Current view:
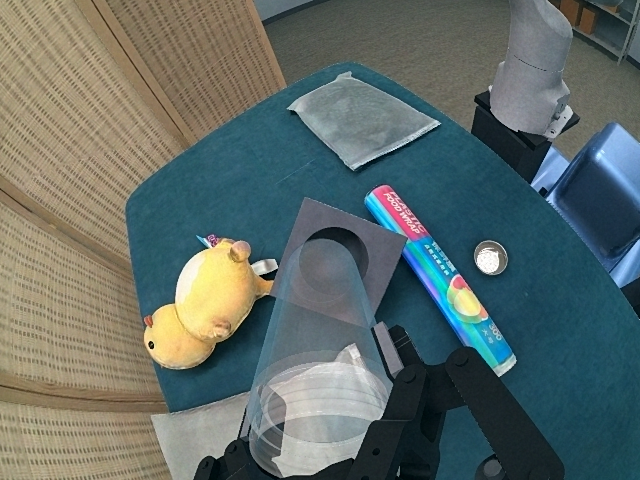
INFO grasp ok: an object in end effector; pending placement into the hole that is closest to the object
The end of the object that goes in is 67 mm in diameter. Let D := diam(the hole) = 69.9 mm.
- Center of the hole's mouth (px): (334, 261)
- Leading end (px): (321, 271)
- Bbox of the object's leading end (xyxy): [286, 238, 355, 302]
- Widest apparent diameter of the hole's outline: 70 px
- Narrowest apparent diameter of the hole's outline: 67 px
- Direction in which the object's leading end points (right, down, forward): [-0.01, -0.27, 0.96]
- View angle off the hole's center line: 13°
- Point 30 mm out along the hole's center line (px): (336, 269)
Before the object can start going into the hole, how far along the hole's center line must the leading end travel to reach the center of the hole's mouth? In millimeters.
Hard to tell when looking along the axis: probably 3 to 32 mm. A side view would settle it.
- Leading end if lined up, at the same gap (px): (335, 265)
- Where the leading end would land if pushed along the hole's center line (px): (320, 267)
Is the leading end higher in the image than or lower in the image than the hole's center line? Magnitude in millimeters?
Lower, 6 mm
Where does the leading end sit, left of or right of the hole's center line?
Left
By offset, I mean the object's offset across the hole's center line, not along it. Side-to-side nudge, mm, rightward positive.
13 mm
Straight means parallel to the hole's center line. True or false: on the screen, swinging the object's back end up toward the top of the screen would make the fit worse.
False
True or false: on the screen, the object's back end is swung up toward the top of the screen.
False
